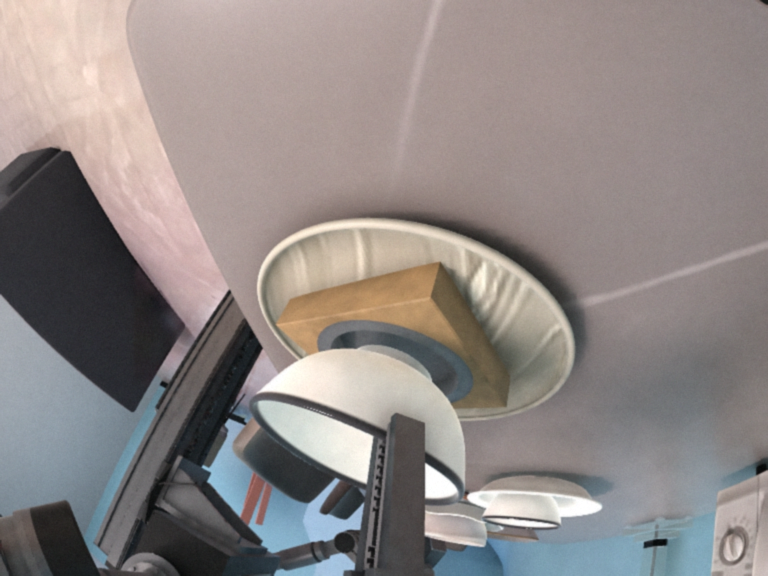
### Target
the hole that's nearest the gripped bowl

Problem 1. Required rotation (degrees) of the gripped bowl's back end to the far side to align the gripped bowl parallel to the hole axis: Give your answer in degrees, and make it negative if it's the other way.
3.2

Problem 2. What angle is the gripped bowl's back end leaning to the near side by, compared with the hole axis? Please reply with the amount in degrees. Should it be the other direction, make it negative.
3.2

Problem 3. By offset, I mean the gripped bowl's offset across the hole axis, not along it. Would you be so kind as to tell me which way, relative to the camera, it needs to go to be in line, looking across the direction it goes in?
Away from the camera
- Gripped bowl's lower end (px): (392, 370)
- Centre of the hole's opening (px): (392, 370)
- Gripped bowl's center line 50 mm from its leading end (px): (357, 447)
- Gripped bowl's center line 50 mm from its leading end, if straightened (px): (364, 452)
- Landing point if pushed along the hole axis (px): (394, 362)
